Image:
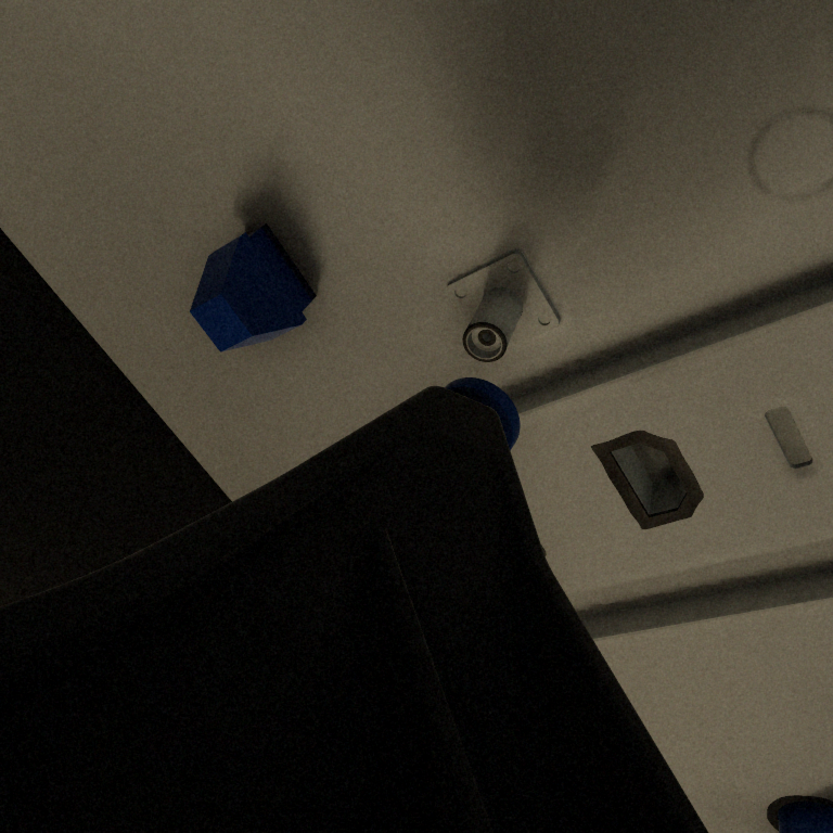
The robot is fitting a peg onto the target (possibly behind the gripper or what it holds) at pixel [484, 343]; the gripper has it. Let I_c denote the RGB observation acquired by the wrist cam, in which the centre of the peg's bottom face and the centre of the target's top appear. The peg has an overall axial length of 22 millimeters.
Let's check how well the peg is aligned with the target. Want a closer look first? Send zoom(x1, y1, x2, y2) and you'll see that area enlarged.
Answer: zoom(370, 270, 590, 490)
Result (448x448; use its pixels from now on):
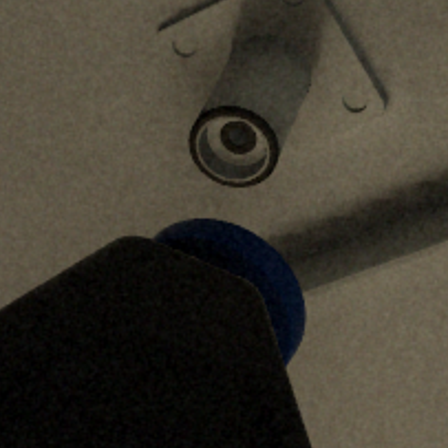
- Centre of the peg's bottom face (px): [220, 299]
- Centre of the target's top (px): [232, 149]
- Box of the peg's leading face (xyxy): [136, 215, 308, 379]
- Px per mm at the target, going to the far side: 9.4
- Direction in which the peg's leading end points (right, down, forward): [0.43, -0.45, 0.78]
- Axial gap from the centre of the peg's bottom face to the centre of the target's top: 21.9 mm
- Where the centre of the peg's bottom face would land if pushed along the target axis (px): [278, 162]
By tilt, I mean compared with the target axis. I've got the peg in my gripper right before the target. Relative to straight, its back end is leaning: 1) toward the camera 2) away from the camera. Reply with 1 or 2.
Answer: 1
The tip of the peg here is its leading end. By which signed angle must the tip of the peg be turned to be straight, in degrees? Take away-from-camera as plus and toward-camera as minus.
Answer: -3°
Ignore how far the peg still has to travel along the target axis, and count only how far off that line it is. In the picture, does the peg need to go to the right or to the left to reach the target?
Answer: It needs to go to the left.
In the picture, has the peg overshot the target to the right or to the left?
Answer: It has overshot to the right.
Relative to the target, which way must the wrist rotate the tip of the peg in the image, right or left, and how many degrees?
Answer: Left, 10 degrees
